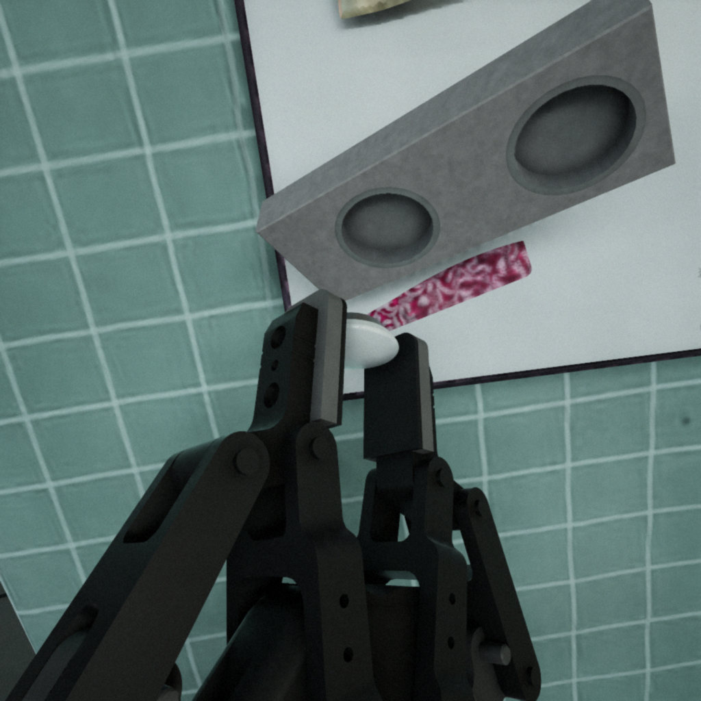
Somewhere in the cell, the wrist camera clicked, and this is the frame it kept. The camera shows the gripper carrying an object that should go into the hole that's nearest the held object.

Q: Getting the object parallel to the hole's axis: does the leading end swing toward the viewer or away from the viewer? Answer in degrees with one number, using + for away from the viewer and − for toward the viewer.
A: 8.0
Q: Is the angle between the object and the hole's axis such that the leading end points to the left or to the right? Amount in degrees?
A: Left, 1.3°
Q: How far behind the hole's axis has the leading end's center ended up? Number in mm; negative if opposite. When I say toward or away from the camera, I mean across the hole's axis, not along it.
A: 10.2
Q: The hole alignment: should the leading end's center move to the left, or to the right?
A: Right
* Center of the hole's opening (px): [386, 231]
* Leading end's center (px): [351, 327]
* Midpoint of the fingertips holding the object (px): [356, 344]
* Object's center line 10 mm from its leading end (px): [350, 357]
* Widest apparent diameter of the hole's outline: 92 px
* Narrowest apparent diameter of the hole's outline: 70 px
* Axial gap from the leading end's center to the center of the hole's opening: 32.8 mm
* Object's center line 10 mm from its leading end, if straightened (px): [349, 354]
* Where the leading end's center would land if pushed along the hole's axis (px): [355, 252]
